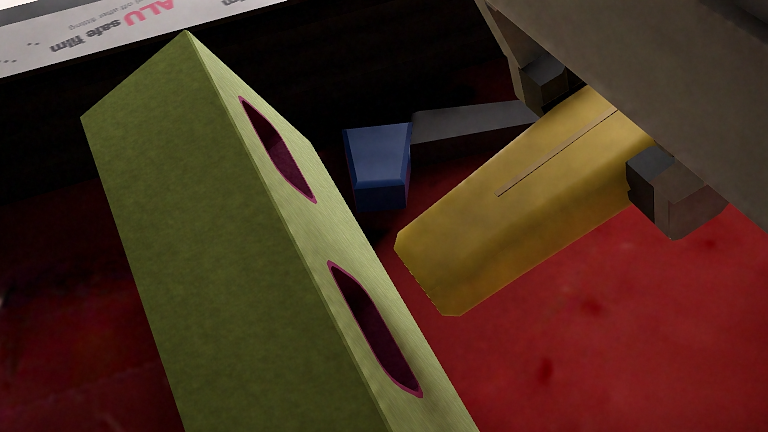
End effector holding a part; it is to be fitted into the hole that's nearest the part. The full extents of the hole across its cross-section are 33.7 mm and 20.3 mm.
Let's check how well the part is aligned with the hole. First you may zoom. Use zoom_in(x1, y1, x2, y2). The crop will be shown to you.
zoom_in(260, 12, 680, 432)
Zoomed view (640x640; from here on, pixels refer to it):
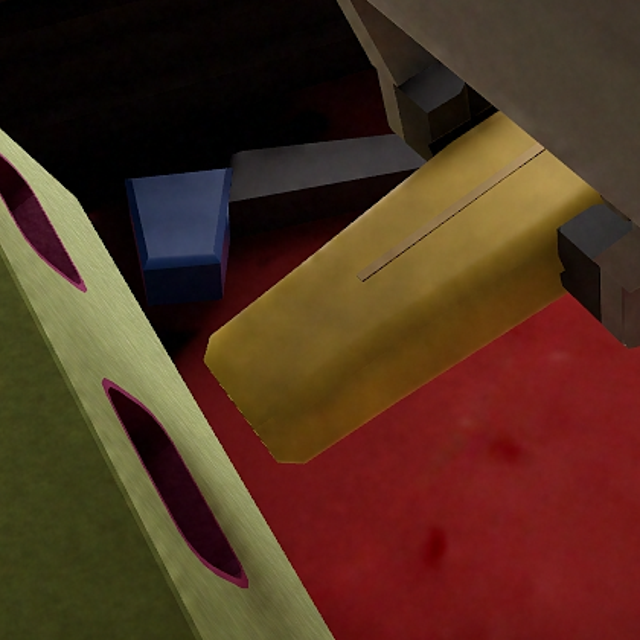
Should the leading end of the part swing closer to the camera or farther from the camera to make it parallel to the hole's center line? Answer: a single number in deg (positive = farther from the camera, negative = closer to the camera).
9
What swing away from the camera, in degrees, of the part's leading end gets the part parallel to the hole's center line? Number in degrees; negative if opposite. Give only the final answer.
9
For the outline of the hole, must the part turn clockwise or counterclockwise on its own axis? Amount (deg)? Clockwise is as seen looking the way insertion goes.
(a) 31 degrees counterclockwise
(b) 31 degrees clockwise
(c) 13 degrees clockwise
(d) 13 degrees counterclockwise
d
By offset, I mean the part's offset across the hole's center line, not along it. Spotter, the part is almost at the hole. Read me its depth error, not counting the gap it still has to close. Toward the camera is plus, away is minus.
-15 mm
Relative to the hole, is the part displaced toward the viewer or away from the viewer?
Away from the viewer
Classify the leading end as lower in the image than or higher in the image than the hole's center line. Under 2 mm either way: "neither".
Higher
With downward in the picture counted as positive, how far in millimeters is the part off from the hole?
-3 mm
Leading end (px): [238, 410]
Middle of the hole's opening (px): [173, 480]
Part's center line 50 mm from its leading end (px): [489, 231]
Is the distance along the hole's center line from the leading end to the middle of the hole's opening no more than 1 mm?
No
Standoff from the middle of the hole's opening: 12 mm
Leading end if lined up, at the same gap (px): [237, 433]
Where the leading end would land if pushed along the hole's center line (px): [180, 453]
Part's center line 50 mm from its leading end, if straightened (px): [493, 221]
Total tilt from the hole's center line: 9 degrees
